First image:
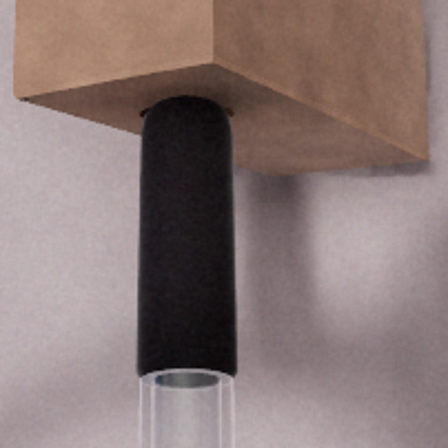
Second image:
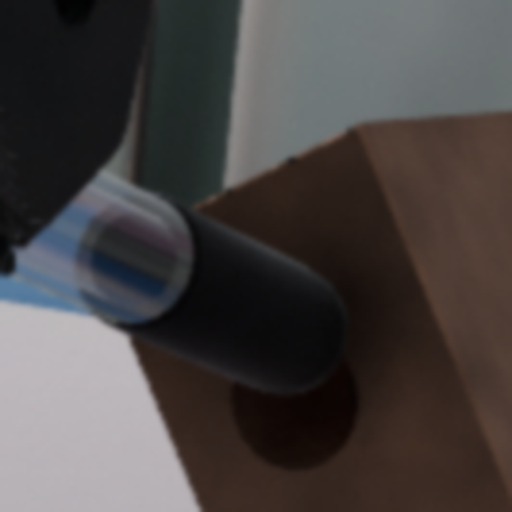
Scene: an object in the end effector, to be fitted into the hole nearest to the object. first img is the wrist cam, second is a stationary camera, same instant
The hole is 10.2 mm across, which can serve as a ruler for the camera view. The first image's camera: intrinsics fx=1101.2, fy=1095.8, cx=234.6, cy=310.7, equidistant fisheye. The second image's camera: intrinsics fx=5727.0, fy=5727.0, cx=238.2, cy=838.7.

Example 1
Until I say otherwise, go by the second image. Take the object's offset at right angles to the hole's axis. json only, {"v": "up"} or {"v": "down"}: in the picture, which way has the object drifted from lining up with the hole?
{"v": "up"}

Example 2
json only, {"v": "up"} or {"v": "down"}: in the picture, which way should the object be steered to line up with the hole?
{"v": "down"}

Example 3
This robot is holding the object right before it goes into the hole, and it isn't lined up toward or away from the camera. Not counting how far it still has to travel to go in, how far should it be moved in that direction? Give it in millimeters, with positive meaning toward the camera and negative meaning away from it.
-1.5 mm

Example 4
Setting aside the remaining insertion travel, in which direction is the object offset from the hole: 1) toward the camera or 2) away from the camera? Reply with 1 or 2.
1

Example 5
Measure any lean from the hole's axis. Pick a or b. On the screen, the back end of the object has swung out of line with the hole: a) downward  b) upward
b

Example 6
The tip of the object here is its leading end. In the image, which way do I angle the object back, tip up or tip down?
Tip up

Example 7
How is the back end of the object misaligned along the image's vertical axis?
Tilted up

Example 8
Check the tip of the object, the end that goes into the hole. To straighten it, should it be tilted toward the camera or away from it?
Toward the camera

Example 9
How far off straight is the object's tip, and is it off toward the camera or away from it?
4°, away from the camera

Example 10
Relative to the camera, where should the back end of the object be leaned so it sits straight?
Away from the camera
